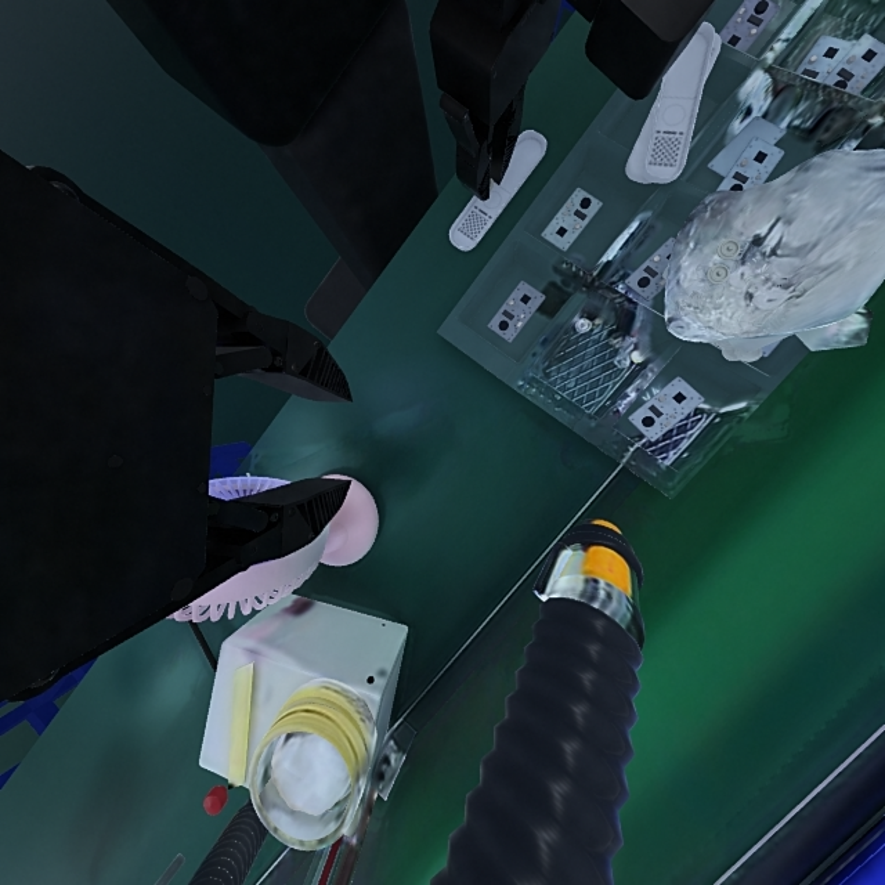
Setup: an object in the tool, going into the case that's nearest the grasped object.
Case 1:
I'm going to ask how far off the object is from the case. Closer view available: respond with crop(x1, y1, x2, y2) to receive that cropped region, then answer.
crop(380, 80, 610, 310)
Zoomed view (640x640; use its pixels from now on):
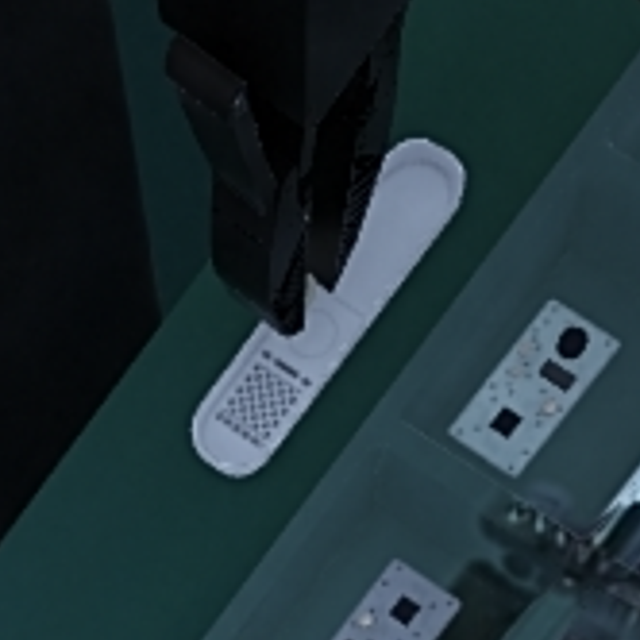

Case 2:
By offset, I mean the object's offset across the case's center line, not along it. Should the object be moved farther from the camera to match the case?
No

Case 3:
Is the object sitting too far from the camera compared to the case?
Yes
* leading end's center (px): [294, 292]
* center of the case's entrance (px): [325, 306]
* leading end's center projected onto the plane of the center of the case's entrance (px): [293, 294]
